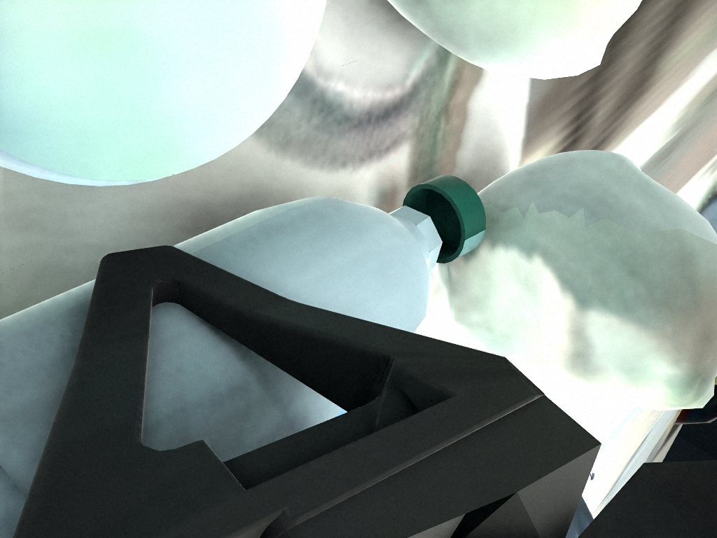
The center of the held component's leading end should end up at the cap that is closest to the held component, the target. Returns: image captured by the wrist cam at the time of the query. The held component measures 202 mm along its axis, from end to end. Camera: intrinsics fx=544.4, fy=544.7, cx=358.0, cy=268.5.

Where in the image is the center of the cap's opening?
[431, 224]
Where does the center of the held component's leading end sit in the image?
[409, 240]
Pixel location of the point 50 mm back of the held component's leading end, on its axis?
[339, 290]
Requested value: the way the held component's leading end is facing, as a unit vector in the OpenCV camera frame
[0.53, -0.37, 0.76]
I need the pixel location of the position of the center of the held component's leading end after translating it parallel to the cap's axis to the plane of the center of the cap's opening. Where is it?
[429, 230]
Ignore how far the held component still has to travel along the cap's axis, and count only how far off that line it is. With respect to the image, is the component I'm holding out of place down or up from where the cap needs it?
down
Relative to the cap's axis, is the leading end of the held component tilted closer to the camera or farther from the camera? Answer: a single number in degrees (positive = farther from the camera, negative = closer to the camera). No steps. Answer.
16
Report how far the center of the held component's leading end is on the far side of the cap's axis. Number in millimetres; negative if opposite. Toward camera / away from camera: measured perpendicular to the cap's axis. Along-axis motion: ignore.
2.9
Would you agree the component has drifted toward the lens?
No
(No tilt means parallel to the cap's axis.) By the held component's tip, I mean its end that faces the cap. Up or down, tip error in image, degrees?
Up 5°
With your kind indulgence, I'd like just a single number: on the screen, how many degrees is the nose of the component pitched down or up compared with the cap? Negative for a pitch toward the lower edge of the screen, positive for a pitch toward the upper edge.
+5°
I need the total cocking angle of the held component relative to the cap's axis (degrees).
17°
